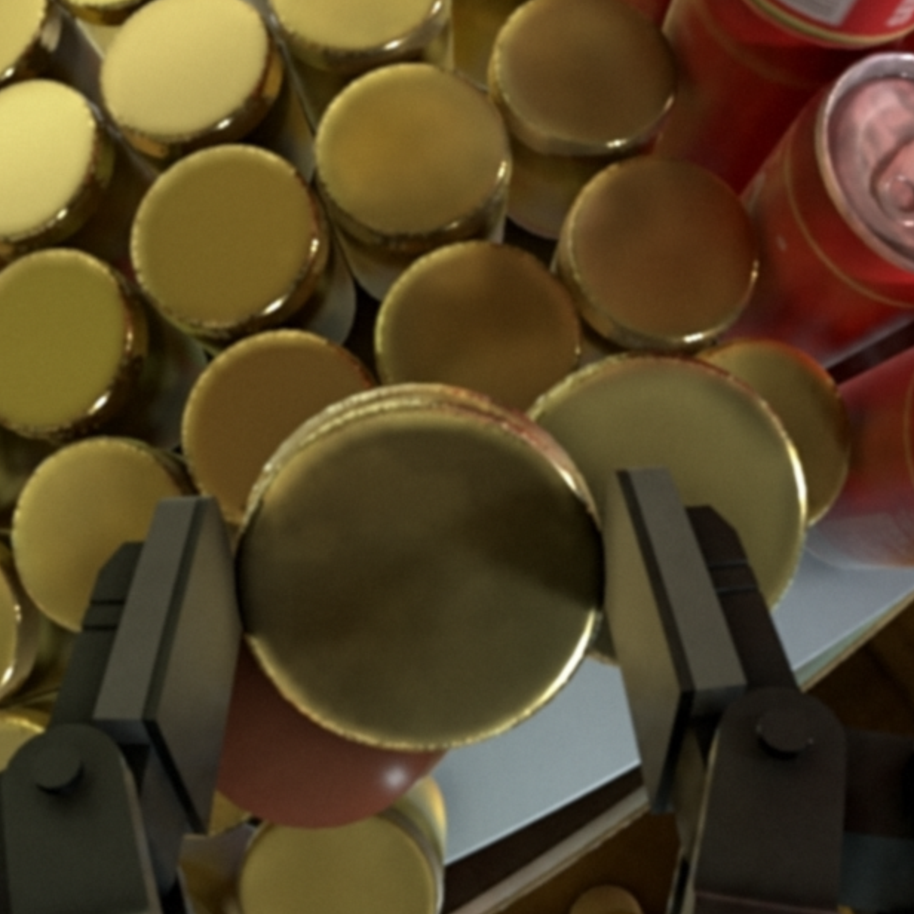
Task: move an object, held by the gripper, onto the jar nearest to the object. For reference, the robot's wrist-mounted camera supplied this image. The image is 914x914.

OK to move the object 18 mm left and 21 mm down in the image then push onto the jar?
Not yet. Swing the object's back end 2.2 deg left and 17.4 deg up in the image, pivoting on its leading end. Then make that move, and push it straight on.
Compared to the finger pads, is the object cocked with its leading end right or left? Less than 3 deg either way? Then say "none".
none
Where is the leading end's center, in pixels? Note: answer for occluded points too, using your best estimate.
(420, 564)
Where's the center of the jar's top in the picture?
(305, 697)
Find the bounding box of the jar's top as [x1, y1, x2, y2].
[173, 559, 444, 828]
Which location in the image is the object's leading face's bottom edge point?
(420, 725)
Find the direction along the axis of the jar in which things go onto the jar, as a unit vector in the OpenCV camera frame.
[0.09, 0.11, 0.99]
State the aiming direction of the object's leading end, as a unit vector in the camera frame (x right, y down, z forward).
[0.05, -0.20, 0.98]
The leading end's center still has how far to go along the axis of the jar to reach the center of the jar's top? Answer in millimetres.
Can't tell exactly from nearly end-on: probably 4 to 19 mm. A side view would settle it.
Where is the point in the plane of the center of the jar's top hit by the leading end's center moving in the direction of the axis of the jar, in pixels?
(423, 563)
